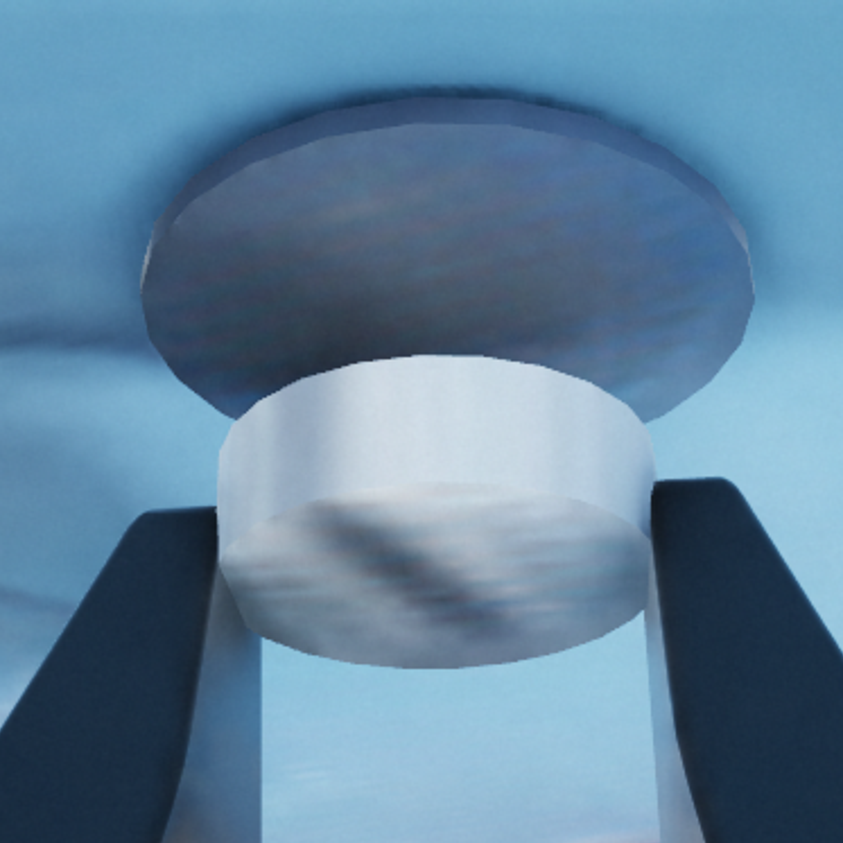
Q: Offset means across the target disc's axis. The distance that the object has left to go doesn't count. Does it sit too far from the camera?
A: No.
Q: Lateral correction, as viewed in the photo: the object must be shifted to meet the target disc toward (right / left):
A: Right
